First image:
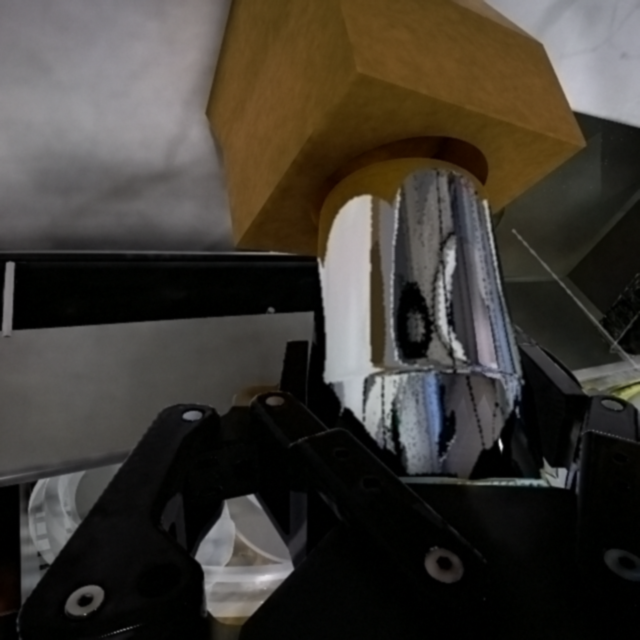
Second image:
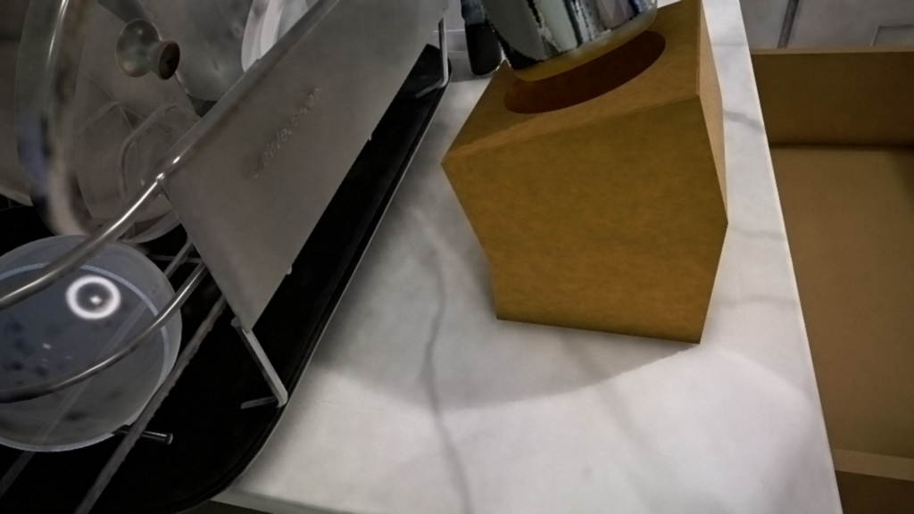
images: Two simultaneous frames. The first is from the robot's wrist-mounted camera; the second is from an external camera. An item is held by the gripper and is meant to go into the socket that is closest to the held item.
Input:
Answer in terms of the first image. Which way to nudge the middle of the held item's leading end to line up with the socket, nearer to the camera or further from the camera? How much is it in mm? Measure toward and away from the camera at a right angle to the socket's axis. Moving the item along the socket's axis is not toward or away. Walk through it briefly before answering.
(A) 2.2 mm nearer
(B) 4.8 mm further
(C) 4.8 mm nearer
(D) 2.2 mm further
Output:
The first image: leading end at (401, 203), socket at (398, 198)
The second image: leading end at (586, 51), socket at (580, 70)
Let g be the gap along the axis, d the offset away from the first image's camera, and s the offset to the right in the first image
s ≈ 0.7 mm
In the first image it looks 2.0 mm out along the axis: 0.85 g + 0.52 d = 2.0
In the second image it looks 4.5 mm across the axis (right is positive): -0.86 d + 0.5 s = 4.5
Solving: g = 5.3 mm, d = -4.8 mm
Answer: B
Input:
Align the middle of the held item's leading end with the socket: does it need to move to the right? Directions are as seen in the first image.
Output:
no
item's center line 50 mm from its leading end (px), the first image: (410, 338)
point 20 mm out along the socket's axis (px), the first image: (410, 246)
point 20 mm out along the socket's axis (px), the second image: (564, 21)
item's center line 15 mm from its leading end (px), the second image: (572, 14)
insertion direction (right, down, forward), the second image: [0.41, 0.76, 0.50]
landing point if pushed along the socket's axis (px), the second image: (590, 64)
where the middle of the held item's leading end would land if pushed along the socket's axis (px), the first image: (398, 191)
